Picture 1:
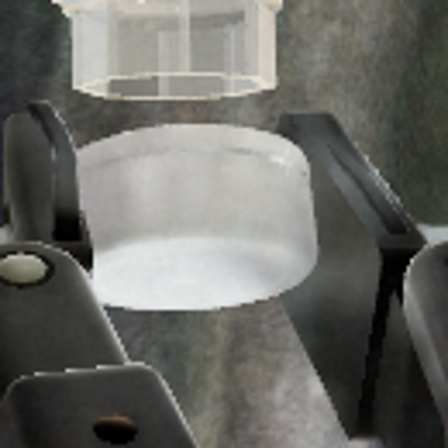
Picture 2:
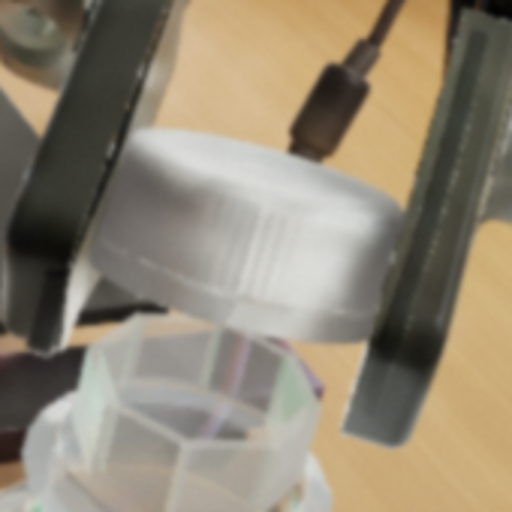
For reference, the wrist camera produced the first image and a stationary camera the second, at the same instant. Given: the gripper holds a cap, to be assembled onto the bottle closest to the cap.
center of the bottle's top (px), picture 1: (175, 87)
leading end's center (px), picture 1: (179, 174)
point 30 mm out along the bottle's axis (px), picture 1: (181, 352)
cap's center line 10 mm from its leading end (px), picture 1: (186, 258)
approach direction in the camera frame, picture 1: [0.00, -0.99, 0.16]
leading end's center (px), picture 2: (231, 290)
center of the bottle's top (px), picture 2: (205, 378)
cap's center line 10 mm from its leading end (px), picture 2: (259, 190)
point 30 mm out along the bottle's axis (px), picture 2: (276, 106)
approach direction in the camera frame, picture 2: [-0.23, 0.87, 0.43]
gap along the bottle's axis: 1.01 cm
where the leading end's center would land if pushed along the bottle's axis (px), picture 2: (208, 377)
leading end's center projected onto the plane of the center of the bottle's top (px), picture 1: (177, 87)
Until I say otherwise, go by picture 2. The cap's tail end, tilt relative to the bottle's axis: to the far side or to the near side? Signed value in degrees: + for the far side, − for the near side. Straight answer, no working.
18
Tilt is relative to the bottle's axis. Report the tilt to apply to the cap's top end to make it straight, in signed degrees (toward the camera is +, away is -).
+18°
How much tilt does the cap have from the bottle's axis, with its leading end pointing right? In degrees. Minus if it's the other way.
-1
